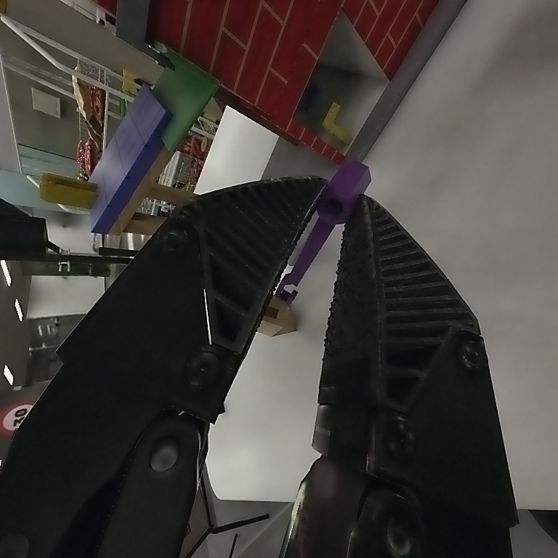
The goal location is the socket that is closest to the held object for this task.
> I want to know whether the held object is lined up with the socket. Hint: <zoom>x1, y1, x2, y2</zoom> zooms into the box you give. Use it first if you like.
<zoom>220, 250, 320, 350</zoom>
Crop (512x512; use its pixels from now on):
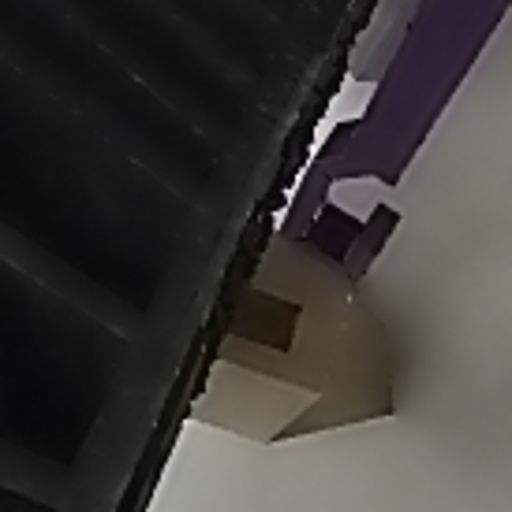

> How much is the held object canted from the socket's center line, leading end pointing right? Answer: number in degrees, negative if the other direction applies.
1

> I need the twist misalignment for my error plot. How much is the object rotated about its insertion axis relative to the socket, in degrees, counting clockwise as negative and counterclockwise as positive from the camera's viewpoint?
-15°

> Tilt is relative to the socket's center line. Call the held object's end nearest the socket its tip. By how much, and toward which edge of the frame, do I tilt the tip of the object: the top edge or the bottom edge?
4° toward the top edge

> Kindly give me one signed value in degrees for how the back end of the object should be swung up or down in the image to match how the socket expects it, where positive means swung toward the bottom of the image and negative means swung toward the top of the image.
+4°

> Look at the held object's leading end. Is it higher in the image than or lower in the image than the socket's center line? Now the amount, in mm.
higher, 3 mm

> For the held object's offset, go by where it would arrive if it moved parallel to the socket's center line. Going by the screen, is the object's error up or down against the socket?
The error is up on the screen.
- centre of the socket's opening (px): [253, 315]
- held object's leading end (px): [328, 241]
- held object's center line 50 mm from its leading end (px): [425, 73]
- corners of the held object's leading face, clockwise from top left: [301, 197], [381, 247], [356, 286], [275, 235]
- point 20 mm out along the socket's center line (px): [275, 283]
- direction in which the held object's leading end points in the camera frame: [-0.20, 0.46, 0.86]
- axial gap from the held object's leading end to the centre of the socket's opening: 35 mm
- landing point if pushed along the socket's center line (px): [283, 302]
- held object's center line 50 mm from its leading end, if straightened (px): [432, 102]
